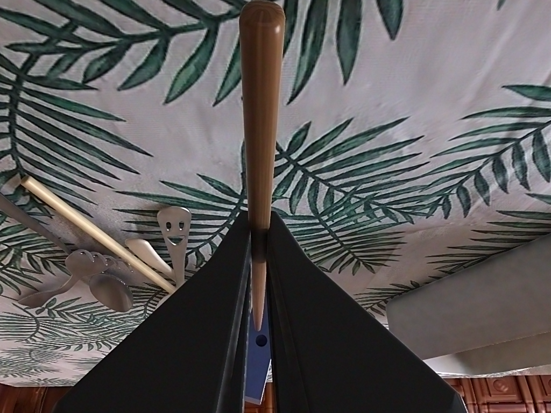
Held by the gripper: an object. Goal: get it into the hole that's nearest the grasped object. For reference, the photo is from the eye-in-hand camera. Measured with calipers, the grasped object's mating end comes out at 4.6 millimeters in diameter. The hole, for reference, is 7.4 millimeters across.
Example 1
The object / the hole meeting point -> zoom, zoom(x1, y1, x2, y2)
zoom(230, 290, 330, 390)
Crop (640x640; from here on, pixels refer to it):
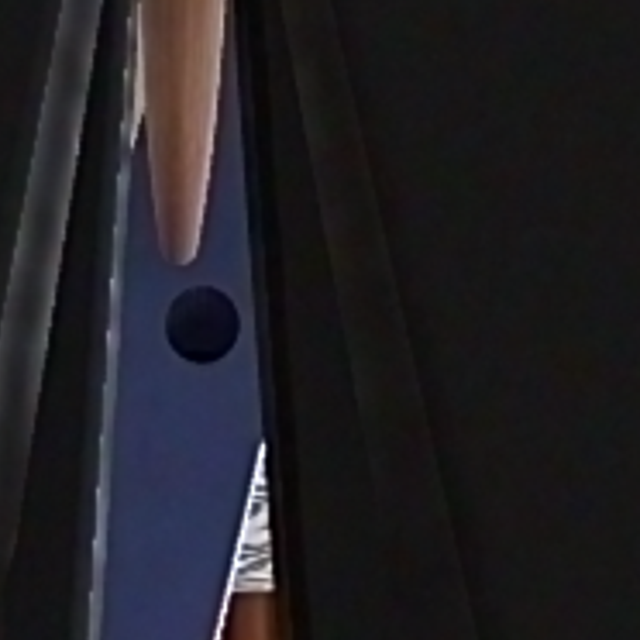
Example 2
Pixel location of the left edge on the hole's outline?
[164, 324]
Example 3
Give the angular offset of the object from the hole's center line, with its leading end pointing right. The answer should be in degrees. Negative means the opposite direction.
0
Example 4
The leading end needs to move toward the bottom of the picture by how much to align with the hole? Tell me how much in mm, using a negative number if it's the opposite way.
6
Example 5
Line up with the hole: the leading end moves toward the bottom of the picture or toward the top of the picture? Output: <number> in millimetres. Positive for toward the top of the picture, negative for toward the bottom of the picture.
-6
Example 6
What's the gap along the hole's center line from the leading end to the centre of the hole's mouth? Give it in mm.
Can't tell exactly from nearly end-on: roughly 0 to 21 mm. A look from the side would settle it.
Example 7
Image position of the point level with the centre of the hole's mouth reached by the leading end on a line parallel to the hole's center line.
[178, 260]
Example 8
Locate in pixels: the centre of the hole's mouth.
[202, 324]
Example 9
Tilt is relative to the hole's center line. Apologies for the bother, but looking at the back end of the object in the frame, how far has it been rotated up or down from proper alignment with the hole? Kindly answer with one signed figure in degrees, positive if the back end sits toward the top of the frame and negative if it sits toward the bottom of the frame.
-5°
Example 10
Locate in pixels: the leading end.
[178, 248]
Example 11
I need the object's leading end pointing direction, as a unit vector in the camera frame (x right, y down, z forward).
[-0.04, 0.46, 0.89]
